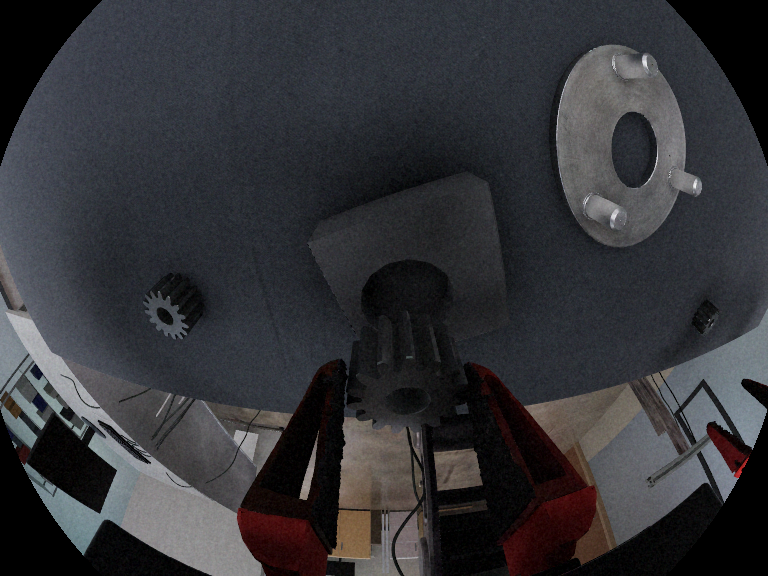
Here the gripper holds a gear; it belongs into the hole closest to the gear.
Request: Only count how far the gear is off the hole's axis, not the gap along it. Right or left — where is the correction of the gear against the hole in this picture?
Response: Right
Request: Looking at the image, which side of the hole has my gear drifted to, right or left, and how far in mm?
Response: Left, 4 mm
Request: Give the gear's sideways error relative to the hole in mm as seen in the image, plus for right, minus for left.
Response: -4 mm
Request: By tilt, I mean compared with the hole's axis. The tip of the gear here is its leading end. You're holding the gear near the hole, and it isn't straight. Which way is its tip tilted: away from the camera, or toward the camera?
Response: away
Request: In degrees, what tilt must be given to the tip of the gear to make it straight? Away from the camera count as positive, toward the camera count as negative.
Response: -4°
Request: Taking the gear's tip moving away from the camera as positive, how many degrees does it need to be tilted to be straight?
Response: -4°
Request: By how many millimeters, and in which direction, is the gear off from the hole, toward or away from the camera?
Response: 4 mm away from the camera
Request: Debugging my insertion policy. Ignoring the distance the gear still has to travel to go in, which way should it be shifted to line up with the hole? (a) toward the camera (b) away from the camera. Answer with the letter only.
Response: a
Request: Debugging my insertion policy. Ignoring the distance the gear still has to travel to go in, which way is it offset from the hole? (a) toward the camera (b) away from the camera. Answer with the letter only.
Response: b
